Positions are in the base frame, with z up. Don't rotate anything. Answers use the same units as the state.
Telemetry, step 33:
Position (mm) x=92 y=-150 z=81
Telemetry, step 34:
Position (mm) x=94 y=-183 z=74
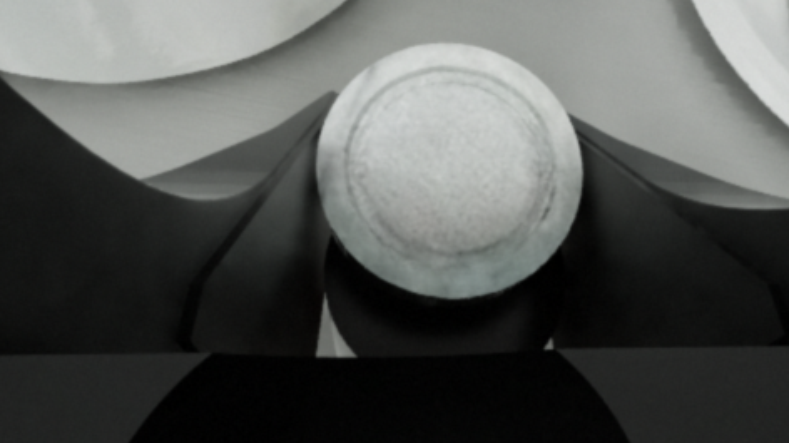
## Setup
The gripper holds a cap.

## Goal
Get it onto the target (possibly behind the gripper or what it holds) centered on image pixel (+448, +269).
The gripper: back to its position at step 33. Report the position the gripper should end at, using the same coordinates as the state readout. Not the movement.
x=92 y=-150 z=81
